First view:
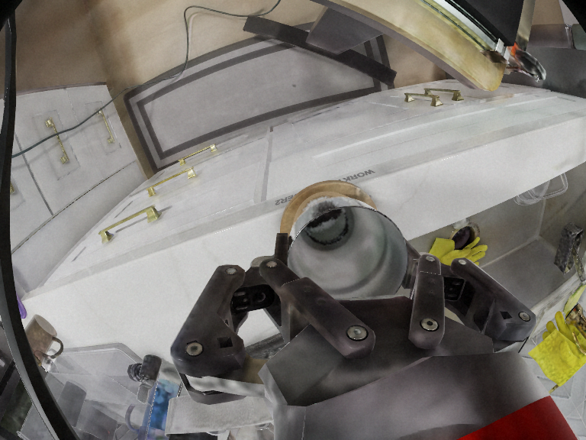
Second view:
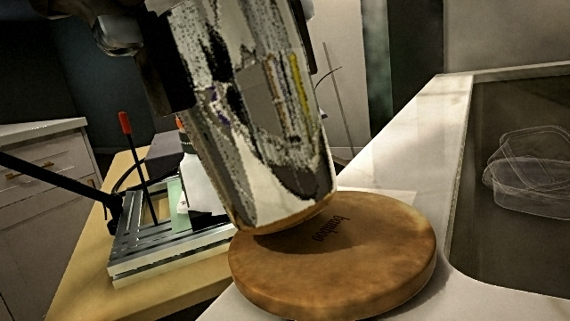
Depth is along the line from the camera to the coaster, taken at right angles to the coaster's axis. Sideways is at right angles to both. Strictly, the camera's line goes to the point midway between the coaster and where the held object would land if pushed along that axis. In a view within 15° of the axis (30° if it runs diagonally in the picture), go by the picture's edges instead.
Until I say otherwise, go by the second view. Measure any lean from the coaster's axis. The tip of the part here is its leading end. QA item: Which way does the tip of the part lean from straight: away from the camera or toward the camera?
The tip leans 9° toward the camera.

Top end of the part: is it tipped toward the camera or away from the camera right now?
away

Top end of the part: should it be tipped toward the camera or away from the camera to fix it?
toward

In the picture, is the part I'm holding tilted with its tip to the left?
No

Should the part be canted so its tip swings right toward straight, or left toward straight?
Left

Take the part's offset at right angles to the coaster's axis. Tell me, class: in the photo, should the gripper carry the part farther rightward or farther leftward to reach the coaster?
It should carry it farther rightward.

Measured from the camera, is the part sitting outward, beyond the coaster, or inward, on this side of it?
Outward

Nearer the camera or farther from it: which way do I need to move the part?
Nearer the camera.
